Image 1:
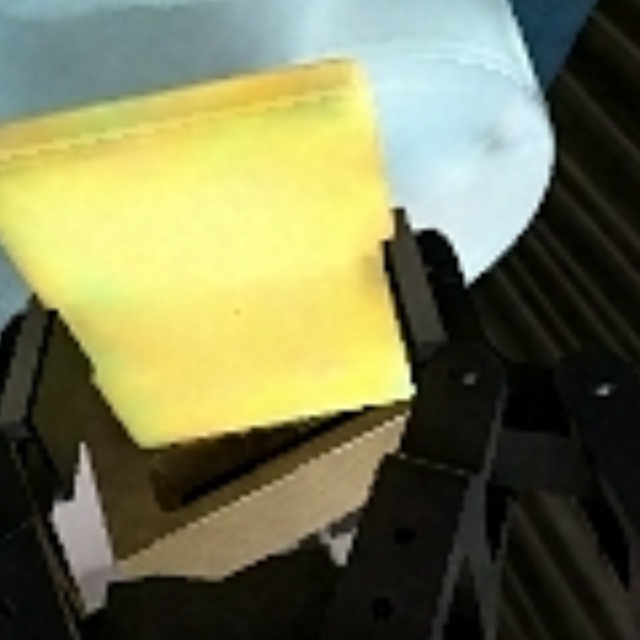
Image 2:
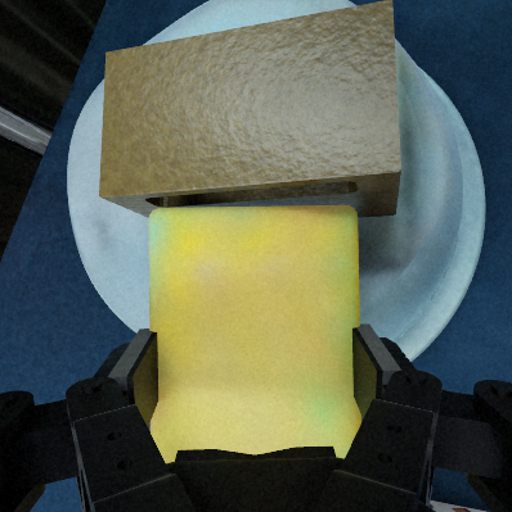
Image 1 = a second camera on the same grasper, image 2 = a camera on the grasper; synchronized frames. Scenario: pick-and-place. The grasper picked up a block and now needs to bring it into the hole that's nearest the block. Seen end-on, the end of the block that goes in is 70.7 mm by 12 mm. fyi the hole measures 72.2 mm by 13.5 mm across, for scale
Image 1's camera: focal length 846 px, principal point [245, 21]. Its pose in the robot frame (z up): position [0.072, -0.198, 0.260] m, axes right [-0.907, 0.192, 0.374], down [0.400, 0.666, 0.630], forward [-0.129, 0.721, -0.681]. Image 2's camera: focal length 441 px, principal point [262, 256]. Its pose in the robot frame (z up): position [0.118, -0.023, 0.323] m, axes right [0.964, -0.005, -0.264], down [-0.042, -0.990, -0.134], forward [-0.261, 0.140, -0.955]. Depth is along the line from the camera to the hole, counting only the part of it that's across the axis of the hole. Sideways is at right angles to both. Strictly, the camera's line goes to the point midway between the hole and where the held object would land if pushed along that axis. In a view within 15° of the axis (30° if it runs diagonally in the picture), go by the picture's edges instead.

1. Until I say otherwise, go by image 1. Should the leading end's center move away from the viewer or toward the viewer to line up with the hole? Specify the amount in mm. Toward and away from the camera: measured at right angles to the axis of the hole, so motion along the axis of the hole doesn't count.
Toward, 4 mm

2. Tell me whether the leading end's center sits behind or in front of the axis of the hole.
Behind

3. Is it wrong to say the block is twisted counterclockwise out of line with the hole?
Yes

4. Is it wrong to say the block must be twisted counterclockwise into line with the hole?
No

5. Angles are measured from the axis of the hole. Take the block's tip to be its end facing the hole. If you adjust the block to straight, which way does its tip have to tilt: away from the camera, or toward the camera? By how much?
Away from the camera, 7.4 degrees

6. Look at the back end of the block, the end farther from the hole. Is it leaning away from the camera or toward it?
Away
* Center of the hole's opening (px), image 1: [288, 420]
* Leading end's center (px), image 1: [275, 403]
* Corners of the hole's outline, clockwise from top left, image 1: [144, 461], [404, 330], [432, 378], [160, 518]
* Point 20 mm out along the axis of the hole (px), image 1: [274, 391]
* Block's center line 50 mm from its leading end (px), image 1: [230, 289]
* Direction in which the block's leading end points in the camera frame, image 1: [0.21, 0.75, 0.62]
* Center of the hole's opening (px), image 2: [247, 195]
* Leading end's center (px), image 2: [253, 206]
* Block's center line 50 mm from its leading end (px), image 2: [255, 352]
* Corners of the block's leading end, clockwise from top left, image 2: [150, 205], [356, 204], [349, 207], [157, 209]
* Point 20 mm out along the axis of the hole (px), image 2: [247, 254]
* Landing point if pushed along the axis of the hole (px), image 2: [253, 198]
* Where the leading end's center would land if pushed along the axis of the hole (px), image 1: [277, 407]

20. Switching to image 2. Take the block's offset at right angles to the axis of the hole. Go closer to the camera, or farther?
Closer.

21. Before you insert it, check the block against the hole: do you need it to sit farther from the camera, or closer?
Closer
